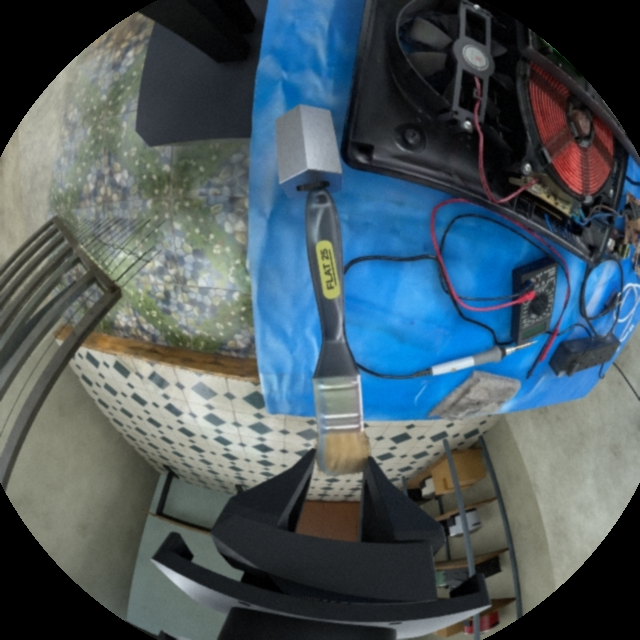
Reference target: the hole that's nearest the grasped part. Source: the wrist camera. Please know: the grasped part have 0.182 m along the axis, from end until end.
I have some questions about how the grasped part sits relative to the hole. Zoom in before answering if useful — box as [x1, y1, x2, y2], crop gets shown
[240, 150, 380, 290]
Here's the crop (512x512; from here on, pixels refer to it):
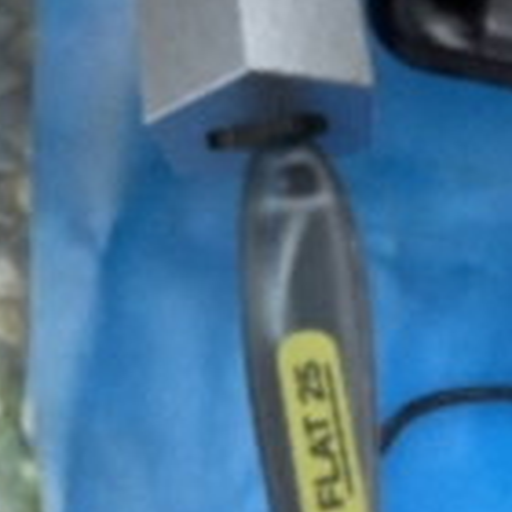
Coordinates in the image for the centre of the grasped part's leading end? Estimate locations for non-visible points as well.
(283, 134)
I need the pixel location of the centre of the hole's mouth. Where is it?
(266, 132)
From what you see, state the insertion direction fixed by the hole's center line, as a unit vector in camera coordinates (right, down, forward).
[-0.11, -0.99, -0.05]
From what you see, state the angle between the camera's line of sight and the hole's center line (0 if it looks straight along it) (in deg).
62
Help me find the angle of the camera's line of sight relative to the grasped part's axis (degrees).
57
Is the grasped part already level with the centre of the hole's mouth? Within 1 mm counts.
yes
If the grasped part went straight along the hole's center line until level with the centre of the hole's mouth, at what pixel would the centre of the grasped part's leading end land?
(282, 131)
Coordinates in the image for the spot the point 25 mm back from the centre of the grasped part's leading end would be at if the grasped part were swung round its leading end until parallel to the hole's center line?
(299, 265)
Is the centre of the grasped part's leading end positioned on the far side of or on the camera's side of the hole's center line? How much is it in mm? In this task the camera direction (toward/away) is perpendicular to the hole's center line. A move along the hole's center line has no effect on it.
0.2 mm to the far side
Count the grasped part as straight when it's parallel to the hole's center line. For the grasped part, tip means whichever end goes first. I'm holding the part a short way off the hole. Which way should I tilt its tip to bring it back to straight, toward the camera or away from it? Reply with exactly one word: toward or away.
toward
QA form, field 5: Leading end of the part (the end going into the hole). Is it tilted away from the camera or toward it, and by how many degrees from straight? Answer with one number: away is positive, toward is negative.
5°
